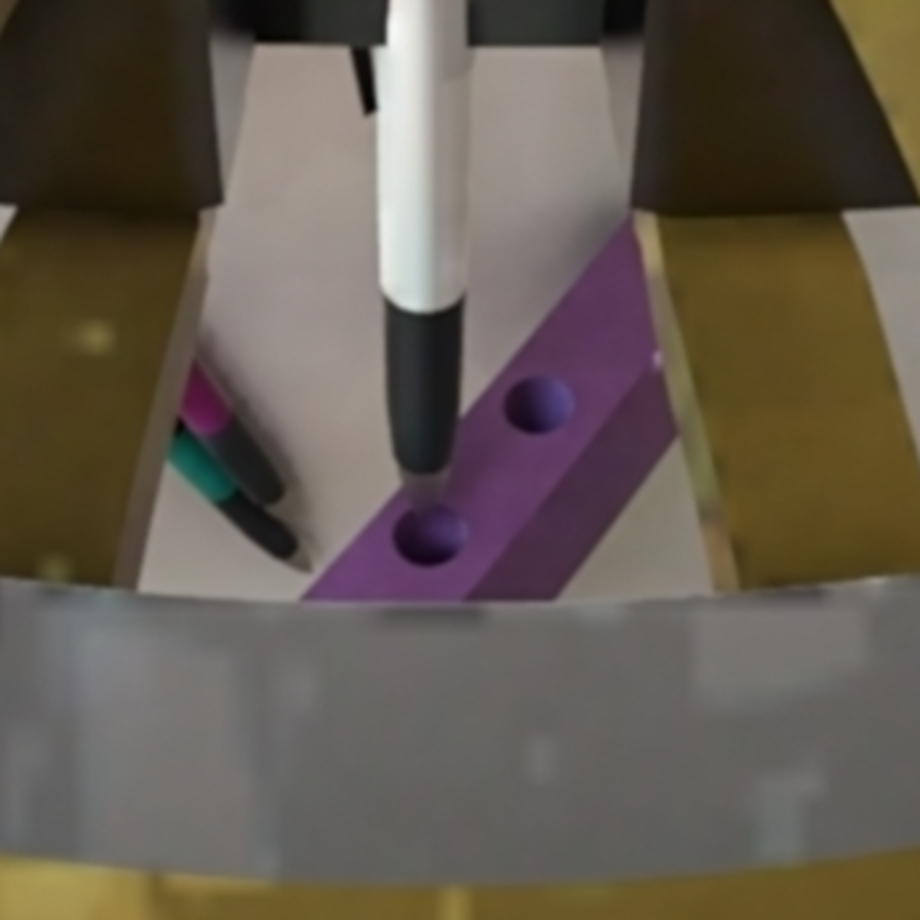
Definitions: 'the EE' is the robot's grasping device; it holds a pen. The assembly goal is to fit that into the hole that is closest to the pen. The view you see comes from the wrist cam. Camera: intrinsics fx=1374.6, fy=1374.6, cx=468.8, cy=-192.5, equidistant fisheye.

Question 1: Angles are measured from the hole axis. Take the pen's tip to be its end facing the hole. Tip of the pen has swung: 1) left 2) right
1

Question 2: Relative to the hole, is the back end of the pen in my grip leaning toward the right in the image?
Yes

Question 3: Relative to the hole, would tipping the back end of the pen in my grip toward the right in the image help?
No

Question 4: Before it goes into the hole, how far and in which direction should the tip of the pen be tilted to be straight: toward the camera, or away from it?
5° away from the camera

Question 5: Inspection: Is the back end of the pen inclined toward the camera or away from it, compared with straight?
The back end is inclined 5° away from the camera.
